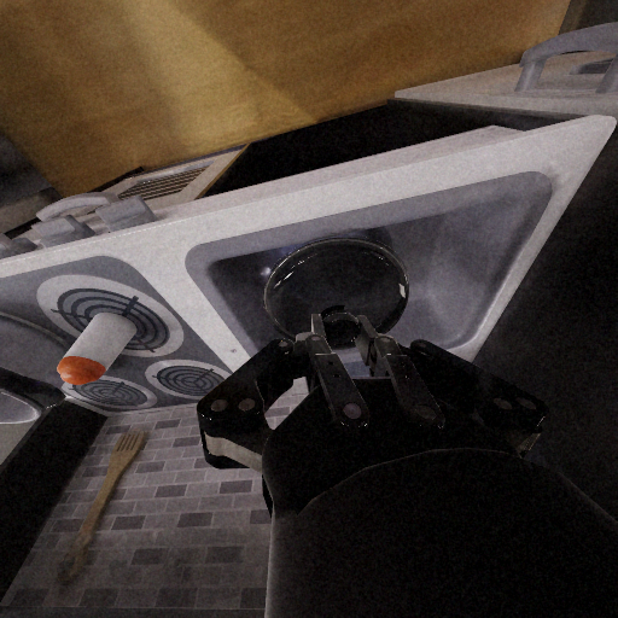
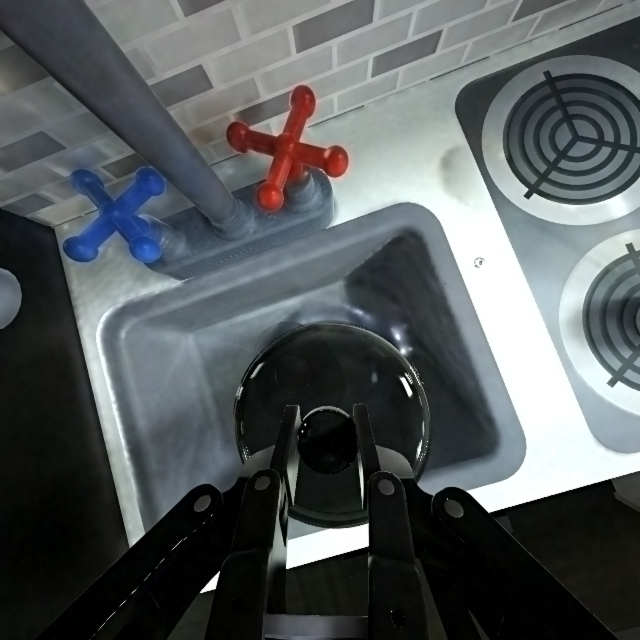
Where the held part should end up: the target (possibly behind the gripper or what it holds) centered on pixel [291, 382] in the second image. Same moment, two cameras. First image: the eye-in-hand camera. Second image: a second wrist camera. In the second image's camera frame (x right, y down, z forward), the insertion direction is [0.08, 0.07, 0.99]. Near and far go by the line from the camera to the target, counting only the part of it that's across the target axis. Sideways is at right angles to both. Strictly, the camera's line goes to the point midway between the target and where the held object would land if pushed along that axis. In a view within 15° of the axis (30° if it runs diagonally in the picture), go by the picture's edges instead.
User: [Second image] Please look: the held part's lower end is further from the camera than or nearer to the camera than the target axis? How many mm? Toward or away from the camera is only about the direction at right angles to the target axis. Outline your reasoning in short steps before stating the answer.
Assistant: The second image: leading end at (330, 417), target at (291, 382)
The first image: leading end at (334, 300), target at (357, 310)
Let g be the gap along the axis, d the offset away from the second image's camera, and s the offset to the right in the second image
s ≈ 32.1 mm
In the second image it looks -3.5 mm out along the axis: 0.27 g + 0.9 d - 0.34 s = -3.5
In the first image it looks -12.5 mm out along the axis: 0.74 g - 0.43 d - 0.52 s = -12.5
Solving: g = 8.9 mm, d = 5.6 mm
Answer: further, 5.6 mm

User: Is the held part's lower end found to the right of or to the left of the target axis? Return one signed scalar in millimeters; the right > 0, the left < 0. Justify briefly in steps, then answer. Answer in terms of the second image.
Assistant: Leading end at (330, 417), target at (291, 382)
Gap along the axis ≈ 9.0 mm
Pushed straight in, it lands at (331, 412)
Its miss has a component of 48.6 px to the right
Scale that way ≈ 1.52 px/mm
Offset = 48.6 / 1.52 = 32.0 mm
Answer: 32.0
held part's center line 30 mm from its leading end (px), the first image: (339, 327)
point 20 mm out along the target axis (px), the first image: (361, 326)
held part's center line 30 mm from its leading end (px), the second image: (328, 437)
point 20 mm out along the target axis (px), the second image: (284, 389)
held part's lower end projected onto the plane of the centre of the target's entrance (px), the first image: (333, 293)

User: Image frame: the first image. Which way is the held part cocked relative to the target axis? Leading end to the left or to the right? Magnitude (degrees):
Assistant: 0°
